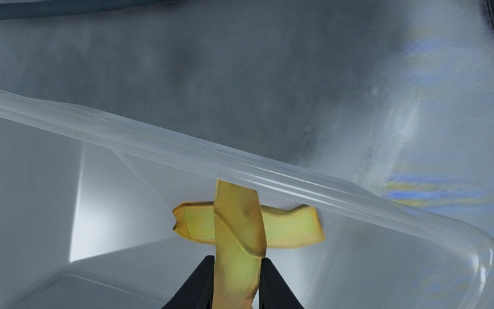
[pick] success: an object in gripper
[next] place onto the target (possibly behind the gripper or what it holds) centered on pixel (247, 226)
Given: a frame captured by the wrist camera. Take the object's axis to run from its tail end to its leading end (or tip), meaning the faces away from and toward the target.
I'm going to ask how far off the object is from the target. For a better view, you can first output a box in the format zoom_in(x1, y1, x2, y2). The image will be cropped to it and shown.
zoom_in(100, 9, 400, 309)
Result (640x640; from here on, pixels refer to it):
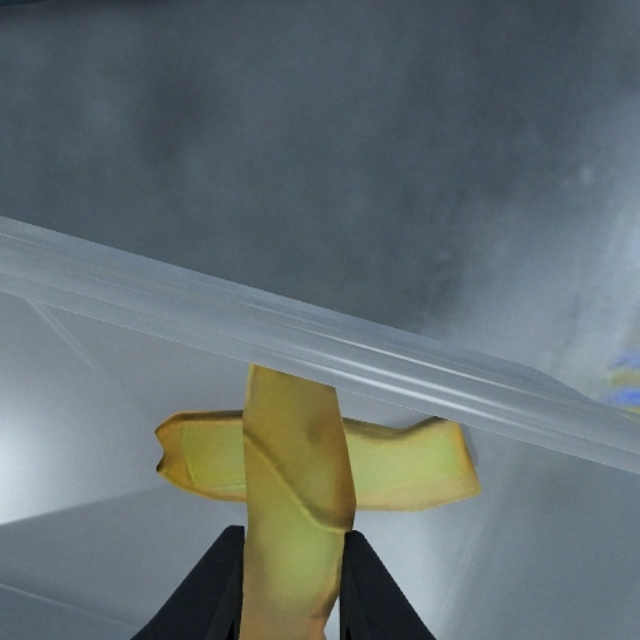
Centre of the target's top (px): [314, 465]
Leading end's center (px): [294, 539]
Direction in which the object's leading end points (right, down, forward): [-0.01, -0.35, 0.94]
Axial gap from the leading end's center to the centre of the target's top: 30.3 mm
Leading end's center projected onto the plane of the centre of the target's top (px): [311, 457]

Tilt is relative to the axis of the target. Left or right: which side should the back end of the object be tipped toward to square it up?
Left

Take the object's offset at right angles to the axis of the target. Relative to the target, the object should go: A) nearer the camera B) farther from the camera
B

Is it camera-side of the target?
Yes.

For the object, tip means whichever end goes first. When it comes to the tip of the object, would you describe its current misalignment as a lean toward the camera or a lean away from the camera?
Toward
